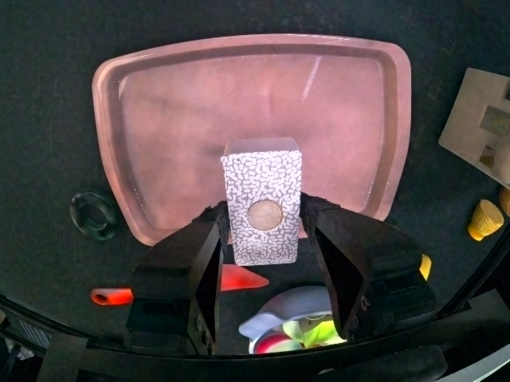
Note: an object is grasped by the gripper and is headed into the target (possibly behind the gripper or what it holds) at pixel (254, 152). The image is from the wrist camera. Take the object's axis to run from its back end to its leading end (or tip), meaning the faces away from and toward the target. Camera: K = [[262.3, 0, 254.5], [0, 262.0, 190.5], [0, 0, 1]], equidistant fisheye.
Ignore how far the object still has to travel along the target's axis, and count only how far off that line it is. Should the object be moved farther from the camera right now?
No
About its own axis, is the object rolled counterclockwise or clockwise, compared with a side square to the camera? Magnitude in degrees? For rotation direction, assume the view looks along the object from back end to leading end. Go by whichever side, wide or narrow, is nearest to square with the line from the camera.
4° clockwise
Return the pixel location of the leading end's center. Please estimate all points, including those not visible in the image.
[262, 196]
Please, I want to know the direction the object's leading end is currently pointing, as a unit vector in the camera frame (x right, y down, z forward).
[-0.03, -0.48, 0.87]
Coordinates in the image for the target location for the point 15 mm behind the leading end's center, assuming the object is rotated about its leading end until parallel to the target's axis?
[265, 210]
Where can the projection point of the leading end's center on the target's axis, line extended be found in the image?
[258, 172]
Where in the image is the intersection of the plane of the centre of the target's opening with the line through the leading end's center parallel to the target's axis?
[258, 173]
